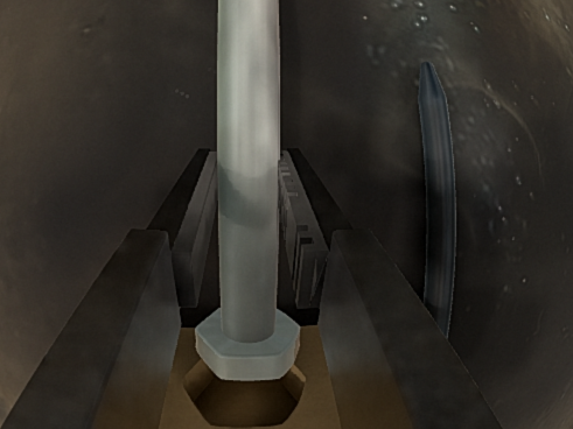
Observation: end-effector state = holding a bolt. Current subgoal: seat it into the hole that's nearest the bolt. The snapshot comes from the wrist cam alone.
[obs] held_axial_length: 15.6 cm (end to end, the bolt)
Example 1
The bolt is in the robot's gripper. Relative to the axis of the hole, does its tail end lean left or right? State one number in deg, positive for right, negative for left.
+1
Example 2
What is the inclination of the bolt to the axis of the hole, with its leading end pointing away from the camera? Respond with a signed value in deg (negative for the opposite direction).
-6
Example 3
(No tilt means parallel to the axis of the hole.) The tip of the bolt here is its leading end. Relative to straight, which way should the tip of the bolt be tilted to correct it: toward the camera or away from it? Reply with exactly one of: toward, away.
away
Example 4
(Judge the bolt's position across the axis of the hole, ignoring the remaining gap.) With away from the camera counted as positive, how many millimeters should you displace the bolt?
-10.0 mm
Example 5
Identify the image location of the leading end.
(248, 354)
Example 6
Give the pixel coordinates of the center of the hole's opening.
(244, 381)
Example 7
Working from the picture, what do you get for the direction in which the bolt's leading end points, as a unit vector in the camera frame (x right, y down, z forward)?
[0.00, 1.00, 0.07]
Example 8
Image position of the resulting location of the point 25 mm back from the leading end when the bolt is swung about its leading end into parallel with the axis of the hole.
(247, 300)
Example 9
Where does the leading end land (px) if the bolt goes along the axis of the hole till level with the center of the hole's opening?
(248, 360)
